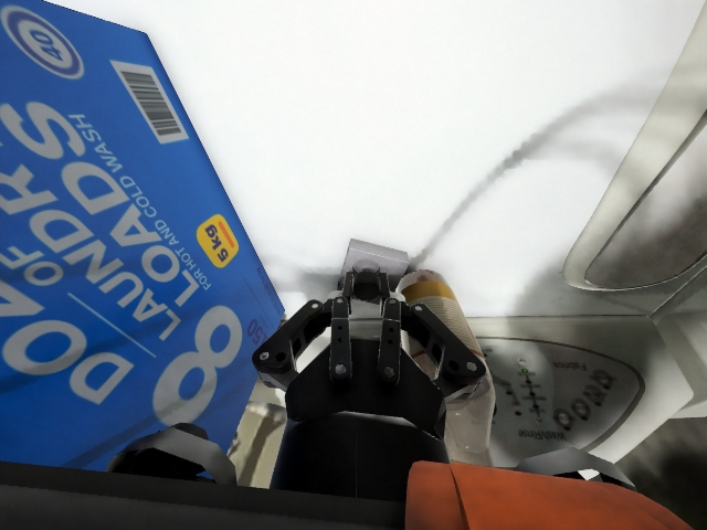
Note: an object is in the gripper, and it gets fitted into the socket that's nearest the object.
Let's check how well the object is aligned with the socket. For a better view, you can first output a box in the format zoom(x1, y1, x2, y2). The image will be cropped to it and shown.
zoom(290, 200, 410, 320)
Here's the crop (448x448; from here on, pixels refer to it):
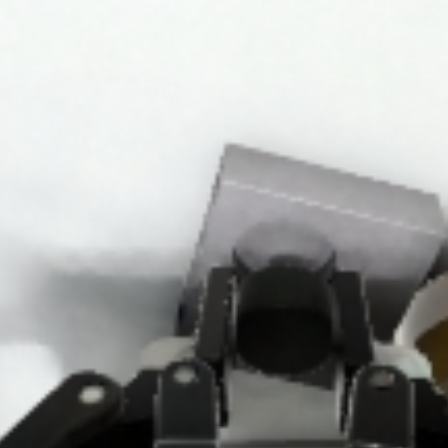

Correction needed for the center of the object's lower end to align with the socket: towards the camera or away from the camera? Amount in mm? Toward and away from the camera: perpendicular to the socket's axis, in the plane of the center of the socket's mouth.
Towards, 2 mm

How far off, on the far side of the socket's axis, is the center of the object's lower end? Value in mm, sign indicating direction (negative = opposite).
2

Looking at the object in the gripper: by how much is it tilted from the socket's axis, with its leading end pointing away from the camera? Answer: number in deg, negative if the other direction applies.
-2
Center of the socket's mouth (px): (283, 260)
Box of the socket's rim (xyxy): [231, 219, 335, 299]
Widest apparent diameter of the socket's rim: 104 px
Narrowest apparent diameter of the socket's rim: 80 px
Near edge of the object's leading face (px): (284, 264)
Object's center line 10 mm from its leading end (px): (283, 330)
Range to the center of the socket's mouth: 22.5 cm
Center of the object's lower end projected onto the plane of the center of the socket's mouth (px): (284, 266)
